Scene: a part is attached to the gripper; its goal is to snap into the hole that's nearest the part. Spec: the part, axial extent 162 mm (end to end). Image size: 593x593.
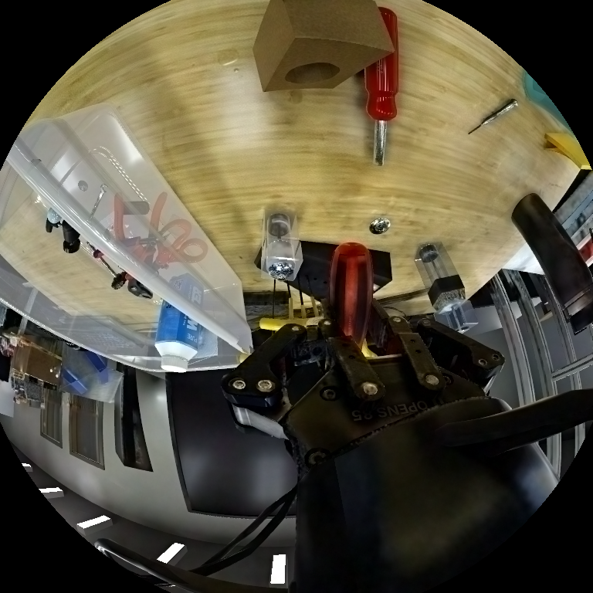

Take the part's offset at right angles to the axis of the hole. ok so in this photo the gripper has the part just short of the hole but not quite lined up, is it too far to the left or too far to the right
too far to the right
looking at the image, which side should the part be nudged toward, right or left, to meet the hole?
left
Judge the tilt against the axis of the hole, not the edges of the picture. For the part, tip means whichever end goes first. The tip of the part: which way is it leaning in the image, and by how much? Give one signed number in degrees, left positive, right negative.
-6.0°
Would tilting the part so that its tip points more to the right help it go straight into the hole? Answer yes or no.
no
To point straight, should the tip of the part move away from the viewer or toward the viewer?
toward
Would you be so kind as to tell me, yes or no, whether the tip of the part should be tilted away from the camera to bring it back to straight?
No
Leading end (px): (352, 243)
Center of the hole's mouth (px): (312, 73)
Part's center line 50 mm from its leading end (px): (350, 311)
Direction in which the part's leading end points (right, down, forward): [-0.06, -0.91, -0.41]
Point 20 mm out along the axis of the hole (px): (319, 102)
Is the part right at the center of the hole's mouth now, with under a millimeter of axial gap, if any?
No
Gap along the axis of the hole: 111.3 mm
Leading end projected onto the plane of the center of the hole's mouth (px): (321, 73)
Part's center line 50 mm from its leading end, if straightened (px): (356, 306)
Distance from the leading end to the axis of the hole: 5.6 mm
